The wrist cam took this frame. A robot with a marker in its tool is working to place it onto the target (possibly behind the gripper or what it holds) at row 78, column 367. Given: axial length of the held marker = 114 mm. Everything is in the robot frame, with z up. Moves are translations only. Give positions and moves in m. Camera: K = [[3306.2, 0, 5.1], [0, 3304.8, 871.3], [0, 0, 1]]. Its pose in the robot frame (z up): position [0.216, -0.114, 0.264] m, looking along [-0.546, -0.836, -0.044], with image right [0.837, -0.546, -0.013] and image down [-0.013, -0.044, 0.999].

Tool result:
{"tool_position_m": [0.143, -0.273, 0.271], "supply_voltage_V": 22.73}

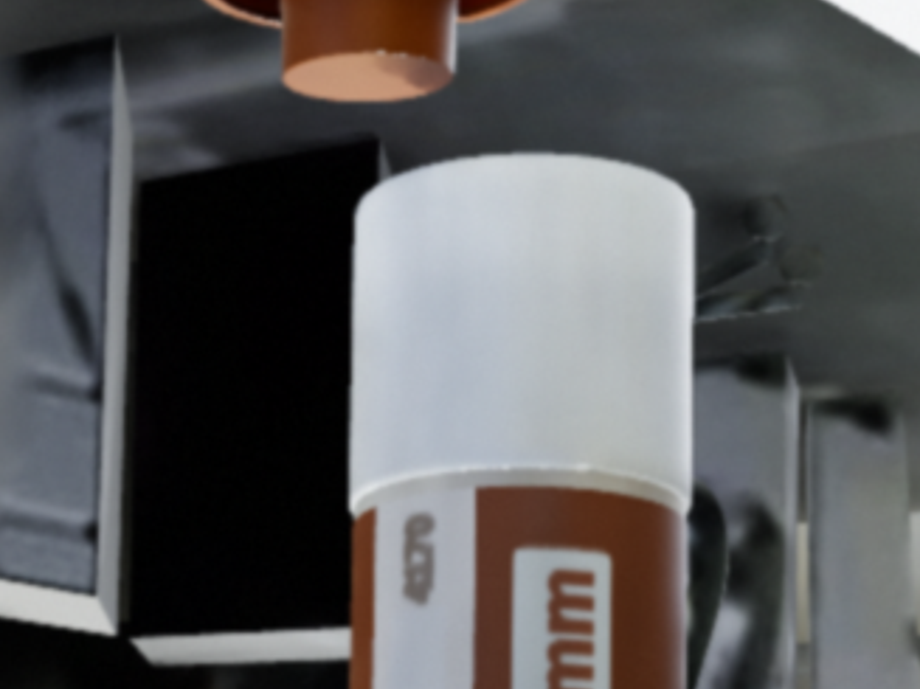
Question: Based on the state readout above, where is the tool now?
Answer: [0.143, -0.273, 0.271]
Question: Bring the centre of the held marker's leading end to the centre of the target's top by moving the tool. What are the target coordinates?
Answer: [0.135, -0.270, 0.264]
